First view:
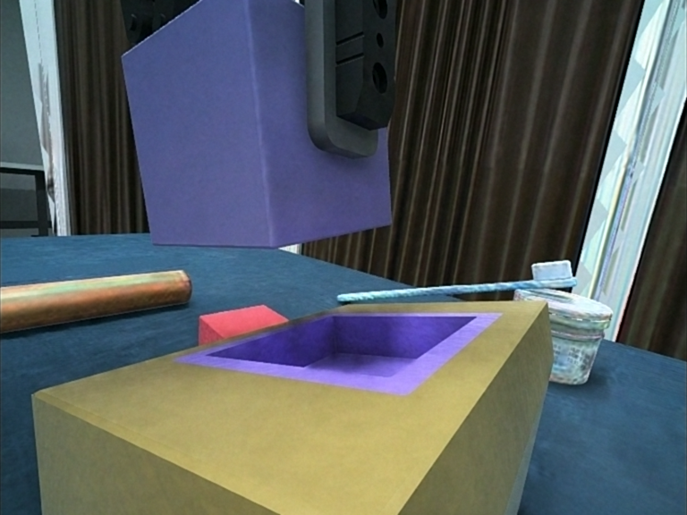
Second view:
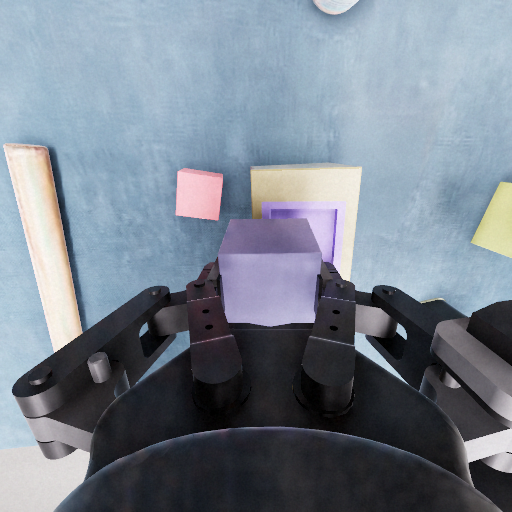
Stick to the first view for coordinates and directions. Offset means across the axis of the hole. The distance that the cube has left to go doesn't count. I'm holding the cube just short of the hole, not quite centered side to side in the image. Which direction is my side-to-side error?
Leftward.
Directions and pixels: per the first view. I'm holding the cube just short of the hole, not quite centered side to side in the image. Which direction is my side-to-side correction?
Rightward.
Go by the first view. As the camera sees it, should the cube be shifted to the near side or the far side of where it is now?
the near side
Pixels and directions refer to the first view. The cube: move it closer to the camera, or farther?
Closer
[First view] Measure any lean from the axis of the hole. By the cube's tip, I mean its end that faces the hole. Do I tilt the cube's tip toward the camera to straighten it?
Yes.
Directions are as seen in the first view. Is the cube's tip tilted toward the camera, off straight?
No.
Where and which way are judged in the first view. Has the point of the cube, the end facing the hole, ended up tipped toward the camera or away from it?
Away from it
